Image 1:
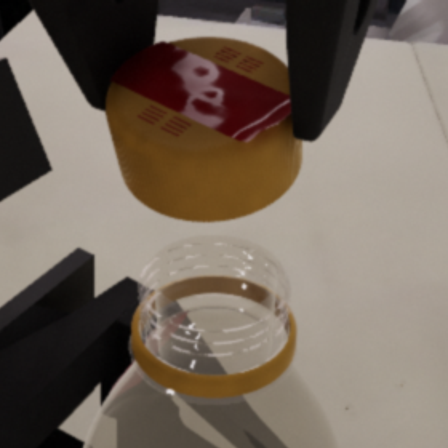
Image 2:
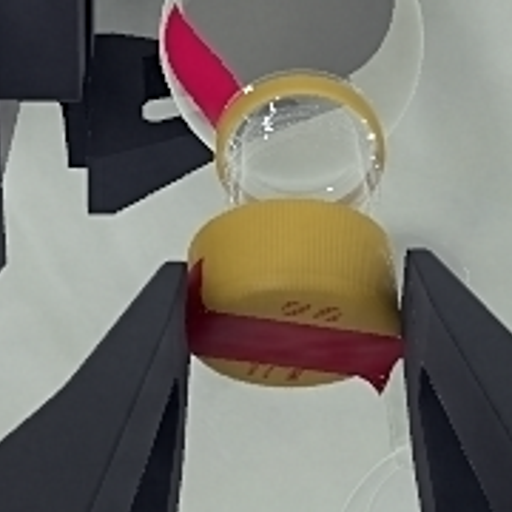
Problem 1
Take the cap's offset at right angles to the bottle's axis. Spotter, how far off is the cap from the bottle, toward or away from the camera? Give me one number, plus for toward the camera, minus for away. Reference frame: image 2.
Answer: +4.9 mm

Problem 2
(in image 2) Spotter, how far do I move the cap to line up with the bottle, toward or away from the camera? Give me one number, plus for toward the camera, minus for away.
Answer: -4.9 mm

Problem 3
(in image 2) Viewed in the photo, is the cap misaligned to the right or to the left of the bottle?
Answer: Left

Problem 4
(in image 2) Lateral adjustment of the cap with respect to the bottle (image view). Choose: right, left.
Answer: Right

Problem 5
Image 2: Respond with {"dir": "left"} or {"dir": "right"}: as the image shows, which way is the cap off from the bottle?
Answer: {"dir": "left"}

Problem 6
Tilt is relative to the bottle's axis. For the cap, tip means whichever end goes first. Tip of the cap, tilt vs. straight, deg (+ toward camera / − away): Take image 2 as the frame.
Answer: 16°
